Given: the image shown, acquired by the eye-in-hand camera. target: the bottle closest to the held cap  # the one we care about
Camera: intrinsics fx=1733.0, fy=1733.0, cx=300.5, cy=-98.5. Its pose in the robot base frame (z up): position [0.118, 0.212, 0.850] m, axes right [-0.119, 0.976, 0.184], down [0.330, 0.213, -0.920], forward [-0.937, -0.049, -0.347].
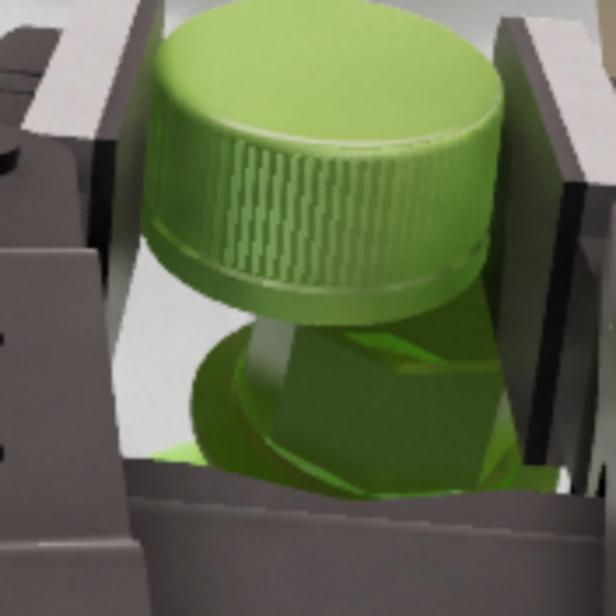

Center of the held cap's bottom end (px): (313, 225)
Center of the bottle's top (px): (408, 289)
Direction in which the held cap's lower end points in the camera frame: [-0.08, 0.93, 0.35]
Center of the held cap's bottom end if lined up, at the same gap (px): (417, 256)

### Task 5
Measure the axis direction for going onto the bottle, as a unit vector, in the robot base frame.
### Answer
[0.00, 0.00, -1.00]

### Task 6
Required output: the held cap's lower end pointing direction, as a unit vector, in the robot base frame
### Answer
[-0.01, 0.10, -0.99]

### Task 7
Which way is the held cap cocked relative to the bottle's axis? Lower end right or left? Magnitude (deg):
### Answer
6° right

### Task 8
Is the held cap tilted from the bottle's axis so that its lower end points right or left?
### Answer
Right

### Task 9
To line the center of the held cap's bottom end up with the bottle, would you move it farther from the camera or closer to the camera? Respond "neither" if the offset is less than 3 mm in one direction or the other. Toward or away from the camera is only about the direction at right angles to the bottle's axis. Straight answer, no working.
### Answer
neither

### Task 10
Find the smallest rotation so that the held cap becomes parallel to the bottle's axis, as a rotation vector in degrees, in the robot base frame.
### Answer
[-6, -1, 0]
